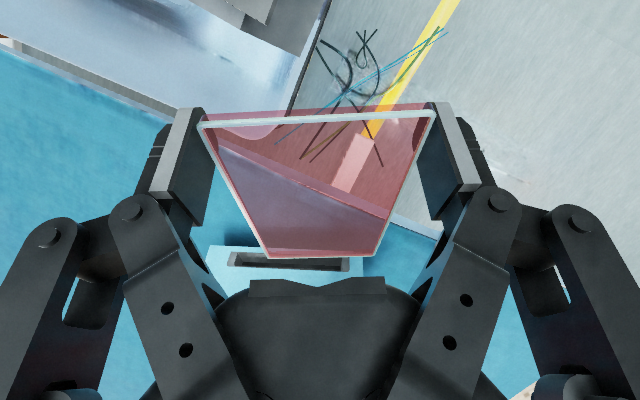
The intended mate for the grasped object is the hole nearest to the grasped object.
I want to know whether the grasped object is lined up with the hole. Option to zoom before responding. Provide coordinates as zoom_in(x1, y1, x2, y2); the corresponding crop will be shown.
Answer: zoom_in(220, 0, 540, 320)
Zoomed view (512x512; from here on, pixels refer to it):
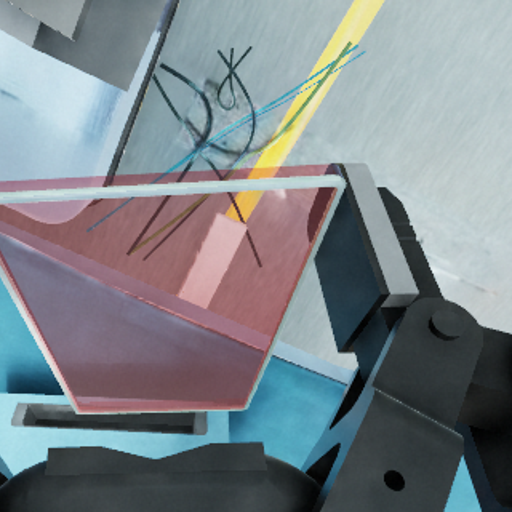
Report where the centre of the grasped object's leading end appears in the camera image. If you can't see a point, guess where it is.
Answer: (162, 407)
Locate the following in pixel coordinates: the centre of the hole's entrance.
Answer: (109, 418)
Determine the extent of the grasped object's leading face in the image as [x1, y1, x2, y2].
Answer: [78, 398, 246, 415]
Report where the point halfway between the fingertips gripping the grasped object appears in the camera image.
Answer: (151, 187)
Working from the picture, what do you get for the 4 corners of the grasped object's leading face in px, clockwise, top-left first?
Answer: (79, 402), (244, 398), (246, 411), (78, 415)
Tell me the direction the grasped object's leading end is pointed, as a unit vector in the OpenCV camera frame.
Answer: [0.02, 0.55, 0.84]
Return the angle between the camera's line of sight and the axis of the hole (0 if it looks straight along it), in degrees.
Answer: 25
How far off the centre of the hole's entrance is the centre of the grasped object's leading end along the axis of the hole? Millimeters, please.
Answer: 13.9 mm
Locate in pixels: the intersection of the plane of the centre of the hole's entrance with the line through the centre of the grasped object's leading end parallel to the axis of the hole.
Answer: (162, 420)
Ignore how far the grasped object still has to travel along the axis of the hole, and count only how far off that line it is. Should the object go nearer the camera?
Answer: No
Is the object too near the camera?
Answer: Yes
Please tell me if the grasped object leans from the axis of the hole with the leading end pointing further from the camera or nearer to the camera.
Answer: Further
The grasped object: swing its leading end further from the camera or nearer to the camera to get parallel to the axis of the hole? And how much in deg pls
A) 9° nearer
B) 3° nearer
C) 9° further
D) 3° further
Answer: B
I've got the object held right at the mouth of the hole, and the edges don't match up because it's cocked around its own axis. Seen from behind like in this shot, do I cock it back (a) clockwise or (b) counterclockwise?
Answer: a
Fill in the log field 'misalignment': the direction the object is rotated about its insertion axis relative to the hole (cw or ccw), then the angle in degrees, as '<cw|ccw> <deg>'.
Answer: ccw 4
